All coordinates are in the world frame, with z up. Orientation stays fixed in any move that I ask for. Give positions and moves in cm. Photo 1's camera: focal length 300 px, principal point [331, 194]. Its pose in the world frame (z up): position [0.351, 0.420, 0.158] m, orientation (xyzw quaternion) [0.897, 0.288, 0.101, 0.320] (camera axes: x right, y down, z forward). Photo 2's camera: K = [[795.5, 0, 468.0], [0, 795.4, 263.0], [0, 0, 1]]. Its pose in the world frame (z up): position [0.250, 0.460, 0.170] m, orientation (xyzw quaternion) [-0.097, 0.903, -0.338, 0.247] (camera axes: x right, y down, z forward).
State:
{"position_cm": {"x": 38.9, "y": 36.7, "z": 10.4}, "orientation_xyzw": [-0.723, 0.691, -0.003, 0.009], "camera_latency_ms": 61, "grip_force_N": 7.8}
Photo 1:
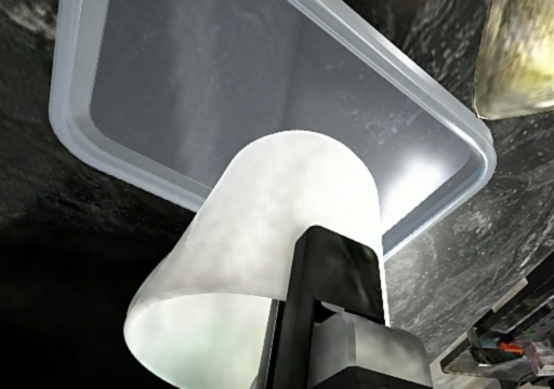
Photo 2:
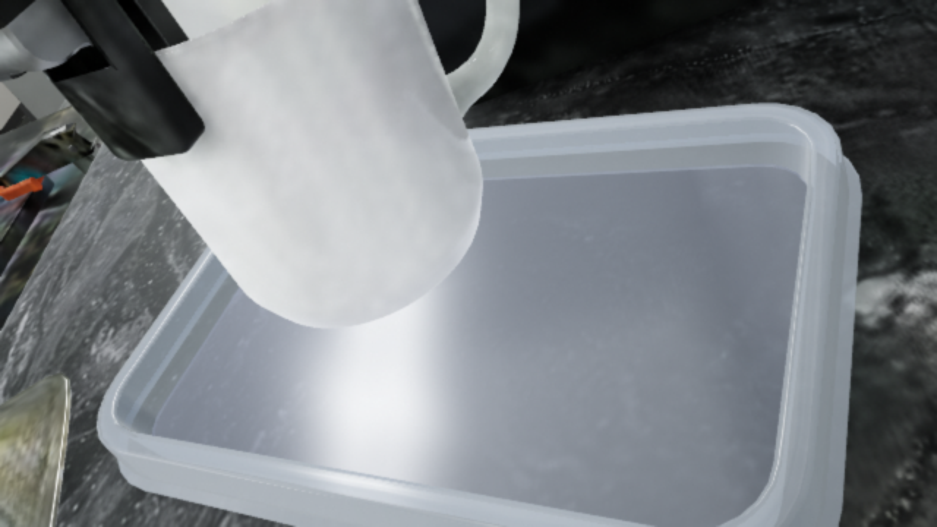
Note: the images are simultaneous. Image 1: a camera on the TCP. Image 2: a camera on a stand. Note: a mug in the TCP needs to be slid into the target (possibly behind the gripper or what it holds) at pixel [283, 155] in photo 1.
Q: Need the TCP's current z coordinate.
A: 10.4
